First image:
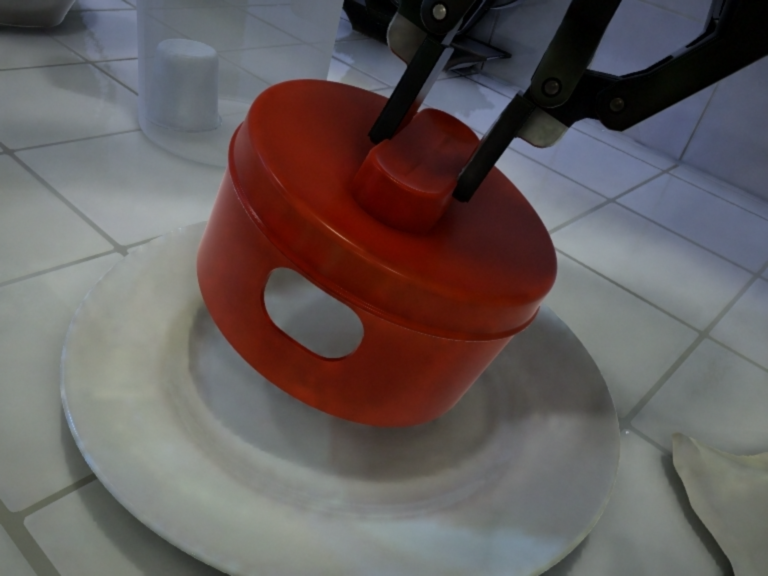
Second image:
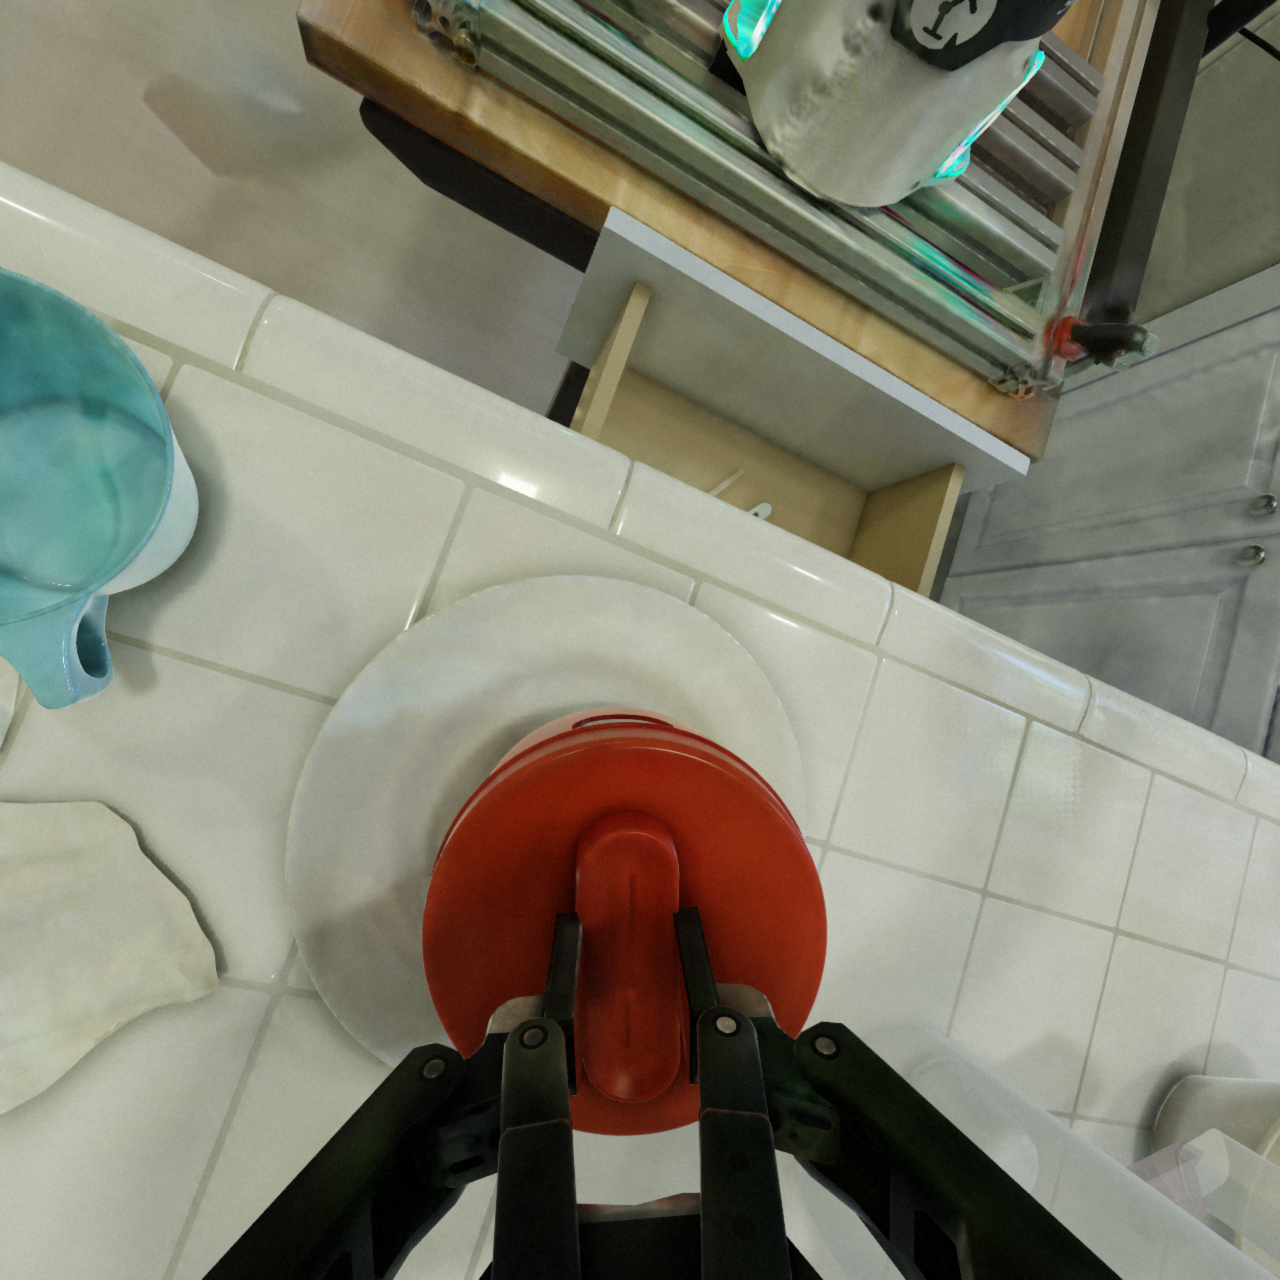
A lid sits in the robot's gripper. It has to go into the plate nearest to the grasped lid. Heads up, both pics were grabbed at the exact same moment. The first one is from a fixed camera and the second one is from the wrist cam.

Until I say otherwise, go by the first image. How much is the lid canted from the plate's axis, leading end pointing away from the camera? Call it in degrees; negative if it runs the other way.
1
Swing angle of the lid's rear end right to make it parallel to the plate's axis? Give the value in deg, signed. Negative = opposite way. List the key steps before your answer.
Leading end at (343, 301)
50 mm back along its center line: (402, 203)
If it were straight, that would be at (369, 189)
The difference has a component of 34.8 px right
At about 2.83 px/mm, that's 34.8 / 2.83 = 12.3 mm
Its rear end leans asin(12.3 / 50) = 14° that way, so its leading end points left
Answer: -14
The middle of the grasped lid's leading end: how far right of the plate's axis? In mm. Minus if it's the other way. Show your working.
Leading end at (343, 301), plate at (352, 348)
Gap along the axis ≈ 14.5 mm
Pushed straight in, it lands at (337, 329)
Its miss has a component of 18.7 px left
Scale that way ≈ 2.5 px/mm
Offset = 18.7 / 2.5 = 7.5 mm
Answer: -7.5
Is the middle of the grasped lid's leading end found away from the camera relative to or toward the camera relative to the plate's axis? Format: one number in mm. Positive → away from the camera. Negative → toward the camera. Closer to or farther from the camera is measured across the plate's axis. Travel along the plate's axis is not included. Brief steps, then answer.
The first image: leading end at (343, 301), plate at (352, 348)
The second image: leading end at (618, 858), plate at (585, 832)
Let g be the gap along the axis, d the offset away from the first image's camera, and s the offset to the right in the first image
s ≈ -7.5 mm
In the first image it looks 17.0 mm out along the axis: 0.77 g + 0.64 d + 0.01 s = 17.0
In the second image it looks 15.8 mm out along the axis: 0.37 g + 0.87 d - 0.32 s = 15.8
Solving: g = 14.5 mm, d = 9.2 mm
Answer: 9.2
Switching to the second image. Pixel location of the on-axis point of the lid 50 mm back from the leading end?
(624, 923)
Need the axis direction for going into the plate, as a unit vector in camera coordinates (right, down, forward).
[-0.31, 0.00, 0.95]
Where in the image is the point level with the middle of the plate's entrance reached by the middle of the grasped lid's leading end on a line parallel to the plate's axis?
(609, 847)
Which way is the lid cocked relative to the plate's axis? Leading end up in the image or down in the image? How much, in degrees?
up, 3°
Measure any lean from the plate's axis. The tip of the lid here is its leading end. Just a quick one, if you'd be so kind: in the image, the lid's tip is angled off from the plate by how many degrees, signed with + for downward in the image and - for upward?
-3°
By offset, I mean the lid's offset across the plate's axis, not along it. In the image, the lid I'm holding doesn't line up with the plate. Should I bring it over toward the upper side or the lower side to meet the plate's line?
upper
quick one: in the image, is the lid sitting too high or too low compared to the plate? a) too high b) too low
b
